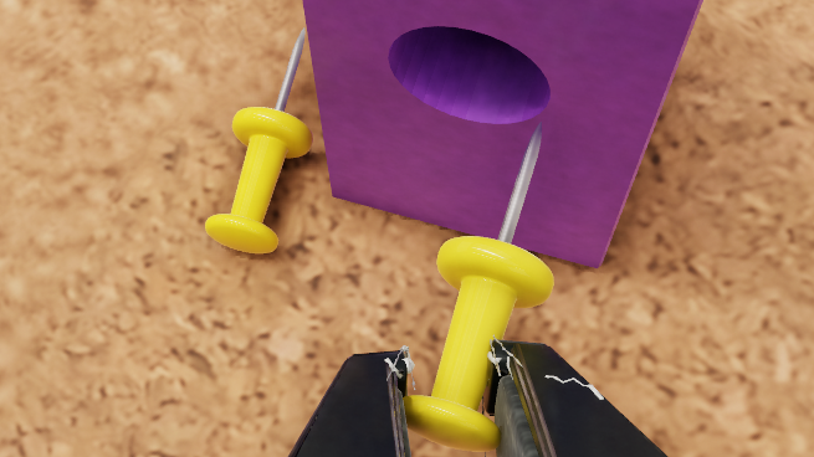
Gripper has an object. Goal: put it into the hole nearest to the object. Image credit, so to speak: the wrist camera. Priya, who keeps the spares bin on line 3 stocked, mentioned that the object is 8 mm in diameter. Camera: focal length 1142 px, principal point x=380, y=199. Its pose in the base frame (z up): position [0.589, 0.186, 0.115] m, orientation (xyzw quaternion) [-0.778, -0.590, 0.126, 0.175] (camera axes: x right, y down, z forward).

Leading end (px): x=541, y=121
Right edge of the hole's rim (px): x=549, y=101
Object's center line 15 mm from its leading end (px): x=482, y=312
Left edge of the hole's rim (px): x=388, y=54
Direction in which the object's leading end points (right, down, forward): [0.31, -0.86, 0.39]
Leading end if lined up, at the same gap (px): x=457, y=111
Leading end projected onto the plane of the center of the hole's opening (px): x=551, y=86
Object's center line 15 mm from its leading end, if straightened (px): x=486, y=312

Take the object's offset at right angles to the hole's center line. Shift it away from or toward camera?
Away

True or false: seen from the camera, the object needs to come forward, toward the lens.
False

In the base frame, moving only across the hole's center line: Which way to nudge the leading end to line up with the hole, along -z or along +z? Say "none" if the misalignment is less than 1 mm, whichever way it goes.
-z

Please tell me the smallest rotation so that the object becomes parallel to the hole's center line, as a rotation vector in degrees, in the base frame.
[0, -1, 1]

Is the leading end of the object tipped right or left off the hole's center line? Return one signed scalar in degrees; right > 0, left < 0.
+0.9

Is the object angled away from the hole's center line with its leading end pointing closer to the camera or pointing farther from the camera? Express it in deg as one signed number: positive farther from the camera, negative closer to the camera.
-0.7

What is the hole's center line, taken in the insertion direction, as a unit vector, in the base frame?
[-0.84, 0.55, 0.00]

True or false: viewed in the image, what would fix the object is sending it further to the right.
False

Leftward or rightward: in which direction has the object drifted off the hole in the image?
Rightward
